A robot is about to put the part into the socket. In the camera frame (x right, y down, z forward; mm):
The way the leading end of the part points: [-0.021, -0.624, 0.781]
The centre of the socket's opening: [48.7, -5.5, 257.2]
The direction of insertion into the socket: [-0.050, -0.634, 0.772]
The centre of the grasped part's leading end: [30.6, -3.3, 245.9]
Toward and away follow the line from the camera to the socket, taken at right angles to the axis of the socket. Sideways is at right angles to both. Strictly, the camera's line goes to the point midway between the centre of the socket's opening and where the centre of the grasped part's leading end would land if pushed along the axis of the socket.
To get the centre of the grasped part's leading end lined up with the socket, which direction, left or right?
right

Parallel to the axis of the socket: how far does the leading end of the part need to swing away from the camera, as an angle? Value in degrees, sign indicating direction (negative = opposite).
-1

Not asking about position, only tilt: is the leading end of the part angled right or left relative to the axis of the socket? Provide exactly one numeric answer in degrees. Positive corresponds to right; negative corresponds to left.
1

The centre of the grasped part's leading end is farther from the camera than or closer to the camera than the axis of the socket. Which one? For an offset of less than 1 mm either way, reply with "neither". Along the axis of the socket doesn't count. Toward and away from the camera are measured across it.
closer
